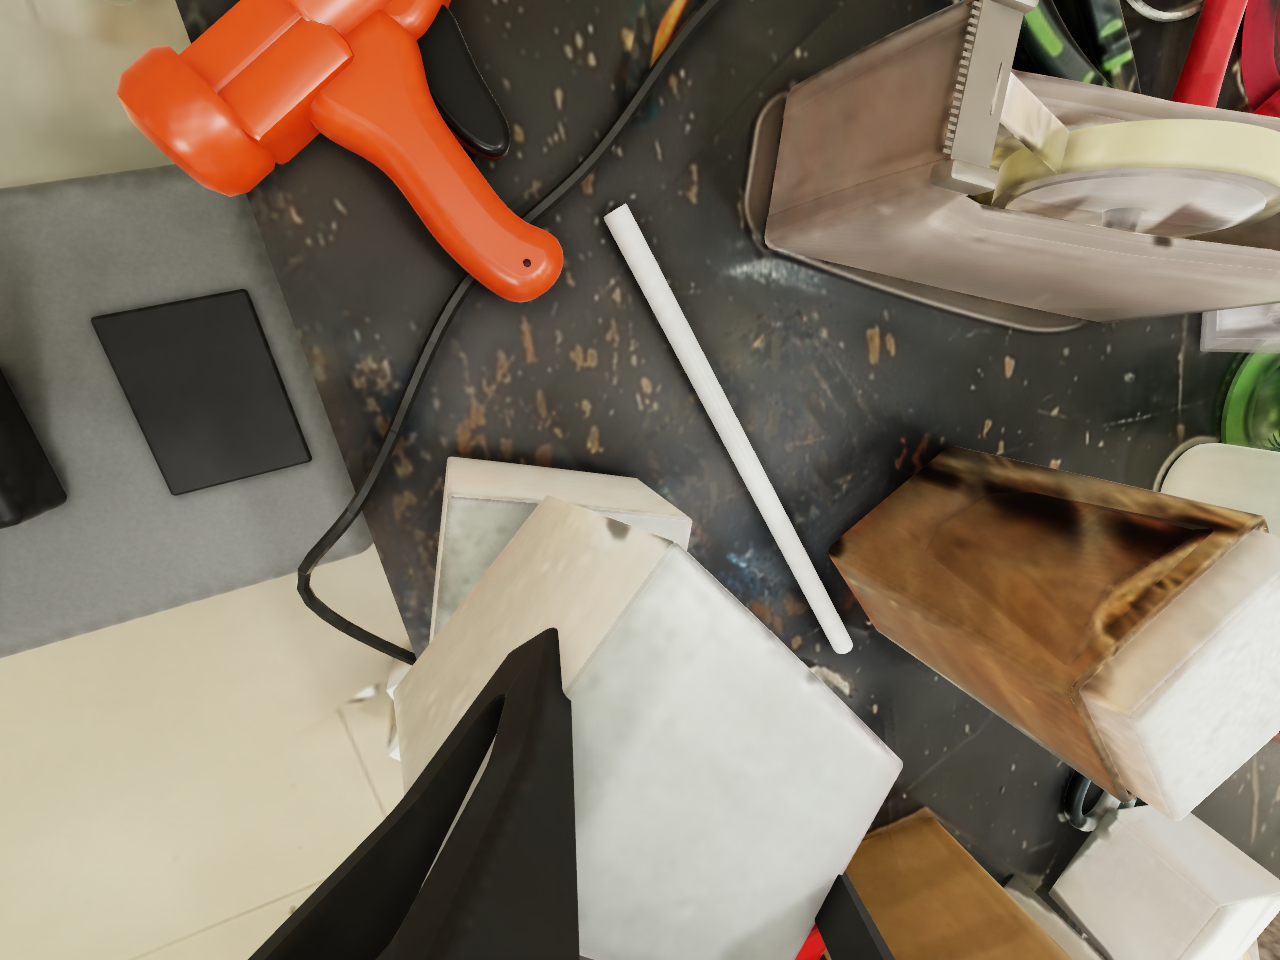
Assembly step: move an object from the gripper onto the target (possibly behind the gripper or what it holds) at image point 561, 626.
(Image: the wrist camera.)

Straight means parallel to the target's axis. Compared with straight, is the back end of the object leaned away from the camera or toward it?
Toward the camera
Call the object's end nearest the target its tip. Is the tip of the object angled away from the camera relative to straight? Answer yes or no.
yes
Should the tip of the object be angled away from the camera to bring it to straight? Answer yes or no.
no
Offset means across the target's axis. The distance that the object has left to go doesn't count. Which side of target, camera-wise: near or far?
Far.
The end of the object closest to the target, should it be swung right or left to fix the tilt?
It should be swung right.
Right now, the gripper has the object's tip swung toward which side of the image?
Left
